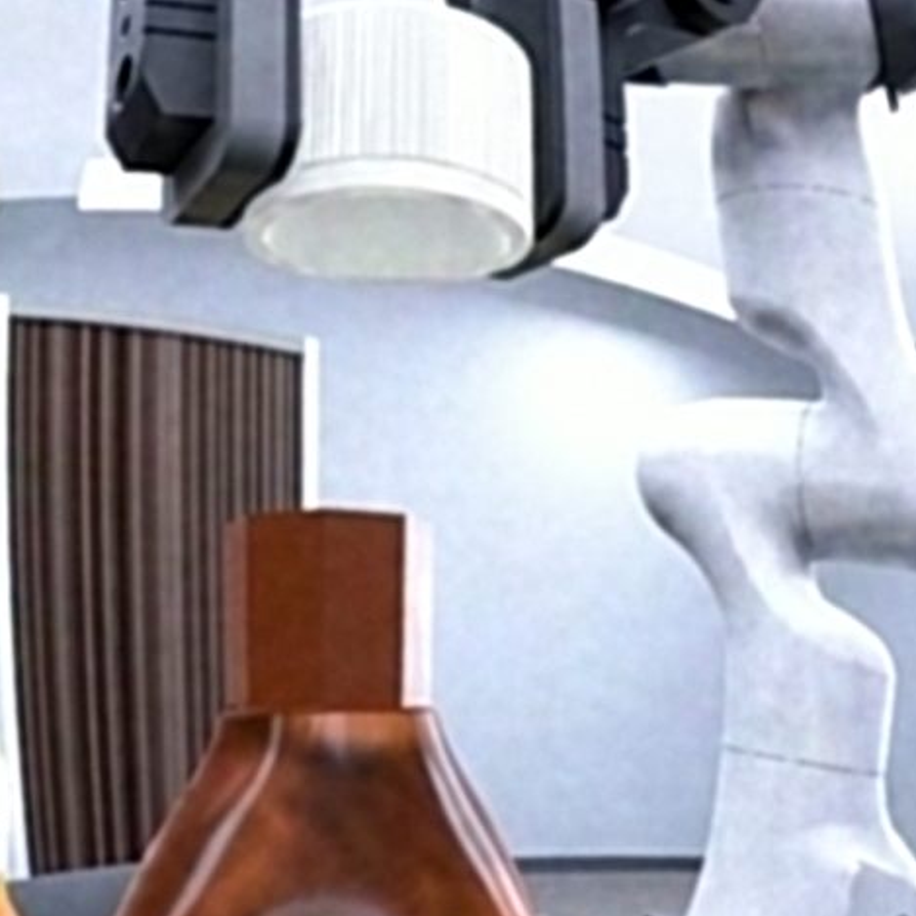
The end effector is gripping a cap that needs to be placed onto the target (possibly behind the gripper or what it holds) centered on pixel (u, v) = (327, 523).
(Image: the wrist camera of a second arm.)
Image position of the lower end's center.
(387, 240)

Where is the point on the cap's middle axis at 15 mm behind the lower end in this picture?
(388, 130)

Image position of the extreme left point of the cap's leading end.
(243, 241)

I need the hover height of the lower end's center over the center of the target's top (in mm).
31.6

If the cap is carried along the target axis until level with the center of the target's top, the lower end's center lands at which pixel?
(386, 507)

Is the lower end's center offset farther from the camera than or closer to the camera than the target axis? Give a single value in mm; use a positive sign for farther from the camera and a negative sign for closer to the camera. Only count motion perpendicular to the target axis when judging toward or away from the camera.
-12.3

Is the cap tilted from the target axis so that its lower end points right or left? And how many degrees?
0.9 deg left

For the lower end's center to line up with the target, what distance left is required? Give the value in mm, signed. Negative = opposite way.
6.3

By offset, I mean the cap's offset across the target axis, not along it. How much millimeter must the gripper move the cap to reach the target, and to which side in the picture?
6.3 mm to the left

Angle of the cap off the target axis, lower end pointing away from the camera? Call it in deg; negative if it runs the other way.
2.1

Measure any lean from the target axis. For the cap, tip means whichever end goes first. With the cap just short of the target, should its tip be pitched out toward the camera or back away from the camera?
Out toward the camera

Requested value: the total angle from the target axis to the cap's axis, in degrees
2.3
